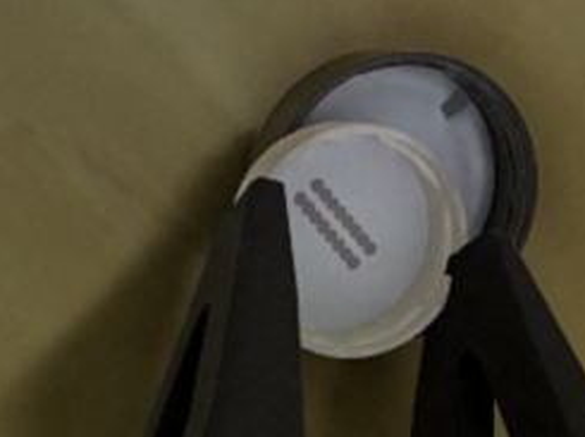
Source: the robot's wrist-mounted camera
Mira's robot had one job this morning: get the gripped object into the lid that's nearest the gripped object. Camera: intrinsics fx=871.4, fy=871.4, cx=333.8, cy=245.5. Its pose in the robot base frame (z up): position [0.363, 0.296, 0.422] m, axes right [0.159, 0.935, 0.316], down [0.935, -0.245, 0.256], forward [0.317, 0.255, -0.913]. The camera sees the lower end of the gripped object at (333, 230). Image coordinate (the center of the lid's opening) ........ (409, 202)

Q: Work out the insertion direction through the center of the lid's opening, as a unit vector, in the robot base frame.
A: [0.00, 0.00, -1.00]
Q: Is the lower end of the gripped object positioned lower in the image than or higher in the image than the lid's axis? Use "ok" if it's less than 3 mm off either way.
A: ok
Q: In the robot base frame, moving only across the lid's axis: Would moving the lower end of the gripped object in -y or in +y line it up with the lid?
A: +y
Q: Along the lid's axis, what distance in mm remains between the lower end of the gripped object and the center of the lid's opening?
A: 3.6 mm
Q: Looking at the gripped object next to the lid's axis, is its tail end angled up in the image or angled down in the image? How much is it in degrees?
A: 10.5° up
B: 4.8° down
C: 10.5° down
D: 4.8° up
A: D
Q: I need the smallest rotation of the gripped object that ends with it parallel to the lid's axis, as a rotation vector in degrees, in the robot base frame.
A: [1, 5, 0]
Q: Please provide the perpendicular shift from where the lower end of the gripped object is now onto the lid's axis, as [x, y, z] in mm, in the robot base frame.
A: [-0.1, 13.0, 0.0]
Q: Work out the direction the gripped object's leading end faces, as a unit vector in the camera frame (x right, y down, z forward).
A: [-0.32, -0.18, 0.93]
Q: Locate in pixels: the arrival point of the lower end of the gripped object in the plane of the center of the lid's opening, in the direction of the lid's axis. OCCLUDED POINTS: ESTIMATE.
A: (326, 224)
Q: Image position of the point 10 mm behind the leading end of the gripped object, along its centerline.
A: (358, 242)
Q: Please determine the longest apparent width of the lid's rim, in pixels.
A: 281 px
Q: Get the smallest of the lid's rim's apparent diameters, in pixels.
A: 249 px
